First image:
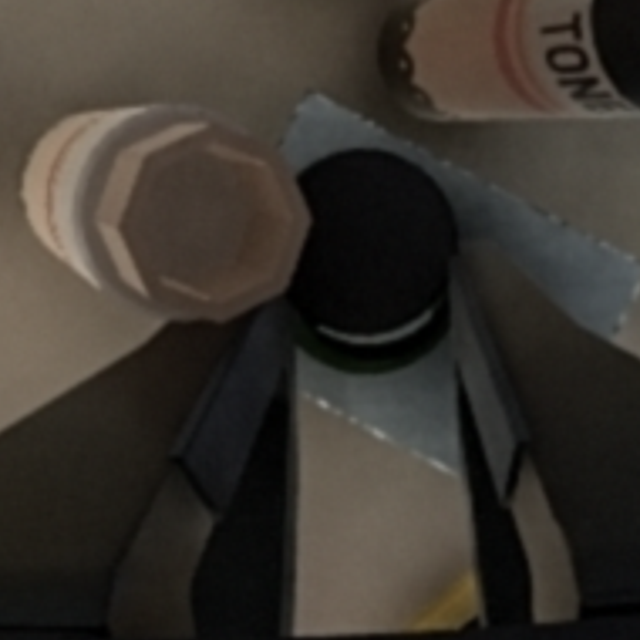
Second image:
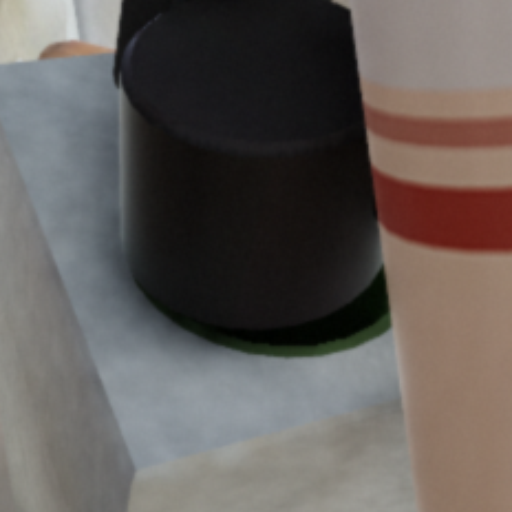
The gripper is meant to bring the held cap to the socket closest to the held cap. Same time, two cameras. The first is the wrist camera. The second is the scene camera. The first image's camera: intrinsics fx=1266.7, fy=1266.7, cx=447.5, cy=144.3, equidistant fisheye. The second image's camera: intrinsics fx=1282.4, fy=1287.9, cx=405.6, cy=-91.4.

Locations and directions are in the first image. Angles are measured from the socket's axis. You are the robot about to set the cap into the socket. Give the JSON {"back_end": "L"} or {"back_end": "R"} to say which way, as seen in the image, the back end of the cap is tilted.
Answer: {"back_end": "R"}

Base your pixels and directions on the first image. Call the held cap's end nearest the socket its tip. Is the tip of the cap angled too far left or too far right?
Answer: Too far left

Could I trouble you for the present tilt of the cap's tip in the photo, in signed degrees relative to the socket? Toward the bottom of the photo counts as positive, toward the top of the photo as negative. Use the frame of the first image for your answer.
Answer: +5°

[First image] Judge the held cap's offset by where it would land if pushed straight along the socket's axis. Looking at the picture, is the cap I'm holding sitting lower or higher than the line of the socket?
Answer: higher
